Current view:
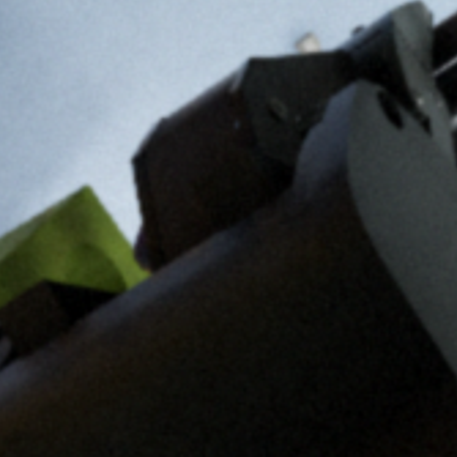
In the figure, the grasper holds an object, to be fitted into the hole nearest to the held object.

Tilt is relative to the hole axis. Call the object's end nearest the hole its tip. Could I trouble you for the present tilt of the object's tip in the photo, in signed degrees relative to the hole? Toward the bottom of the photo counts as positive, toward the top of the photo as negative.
+3°
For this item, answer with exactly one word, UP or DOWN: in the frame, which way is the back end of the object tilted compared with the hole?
UP
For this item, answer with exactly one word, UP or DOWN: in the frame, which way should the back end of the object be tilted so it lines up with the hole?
DOWN
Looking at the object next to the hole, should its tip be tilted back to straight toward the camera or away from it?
Its tip should be tilted back toward the camera.
